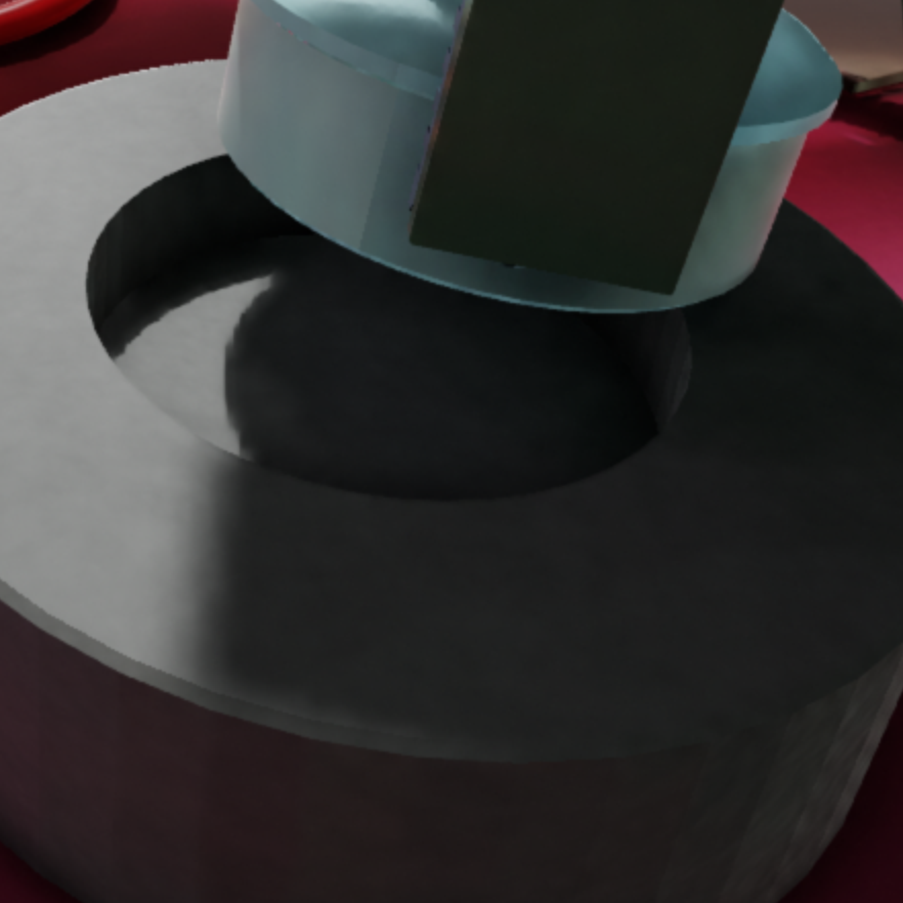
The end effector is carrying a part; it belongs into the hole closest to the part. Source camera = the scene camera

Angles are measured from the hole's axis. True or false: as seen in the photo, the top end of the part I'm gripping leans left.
False

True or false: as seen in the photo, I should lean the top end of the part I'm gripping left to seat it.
True

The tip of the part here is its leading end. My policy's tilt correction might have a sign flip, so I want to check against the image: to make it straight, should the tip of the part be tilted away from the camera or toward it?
The tip should be tilted away from the camera.

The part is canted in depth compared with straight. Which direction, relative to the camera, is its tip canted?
Toward the camera

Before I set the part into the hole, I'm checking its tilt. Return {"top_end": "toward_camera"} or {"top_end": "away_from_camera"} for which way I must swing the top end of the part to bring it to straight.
{"top_end": "toward_camera"}

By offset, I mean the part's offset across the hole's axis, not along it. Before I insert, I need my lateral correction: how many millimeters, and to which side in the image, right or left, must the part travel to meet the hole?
8.8 mm, left

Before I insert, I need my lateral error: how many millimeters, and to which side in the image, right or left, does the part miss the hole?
8.8 mm, right

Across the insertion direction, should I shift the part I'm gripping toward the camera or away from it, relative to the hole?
I should shift it toward the camera.

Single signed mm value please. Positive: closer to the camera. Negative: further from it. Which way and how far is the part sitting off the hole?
-18.1

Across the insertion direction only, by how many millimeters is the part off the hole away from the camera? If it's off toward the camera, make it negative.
+18.1 mm
